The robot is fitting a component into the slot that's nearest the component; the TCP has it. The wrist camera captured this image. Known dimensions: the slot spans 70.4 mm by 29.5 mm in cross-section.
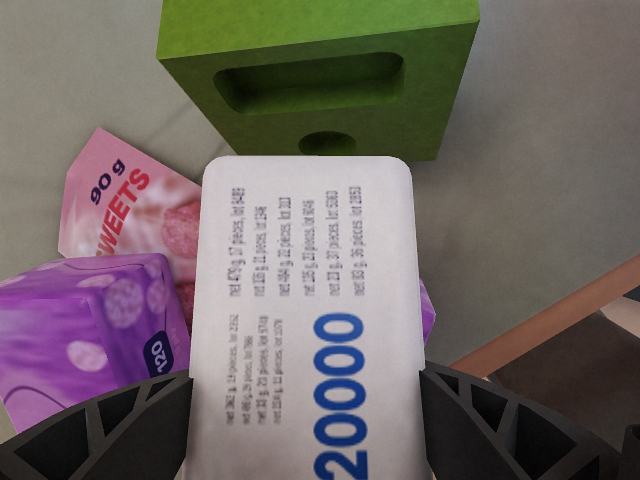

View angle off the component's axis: 65°
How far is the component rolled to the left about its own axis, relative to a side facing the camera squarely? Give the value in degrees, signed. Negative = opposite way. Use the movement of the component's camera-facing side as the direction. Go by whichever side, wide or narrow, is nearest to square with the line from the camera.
0
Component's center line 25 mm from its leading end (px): [308, 235]
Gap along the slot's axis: 33 mm
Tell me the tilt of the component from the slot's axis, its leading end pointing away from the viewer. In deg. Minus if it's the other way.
0
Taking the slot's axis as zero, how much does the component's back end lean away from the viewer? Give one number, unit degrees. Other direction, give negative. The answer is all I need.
0
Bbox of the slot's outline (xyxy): [215, 52, 405, 115]
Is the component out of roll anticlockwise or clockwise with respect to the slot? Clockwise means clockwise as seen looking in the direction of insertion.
Clockwise
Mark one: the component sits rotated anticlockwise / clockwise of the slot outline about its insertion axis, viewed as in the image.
clockwise
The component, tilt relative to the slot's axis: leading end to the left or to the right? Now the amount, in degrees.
1° left
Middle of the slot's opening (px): [309, 87]
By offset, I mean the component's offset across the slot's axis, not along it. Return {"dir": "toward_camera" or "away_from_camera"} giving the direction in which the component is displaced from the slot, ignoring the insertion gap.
{"dir": "toward_camera"}
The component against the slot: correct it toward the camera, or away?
away
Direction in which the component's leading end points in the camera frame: [-0.01, -0.97, 0.23]
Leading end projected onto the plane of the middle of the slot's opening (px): [309, 81]
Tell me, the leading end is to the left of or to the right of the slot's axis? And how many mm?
0 mm
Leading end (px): [308, 165]
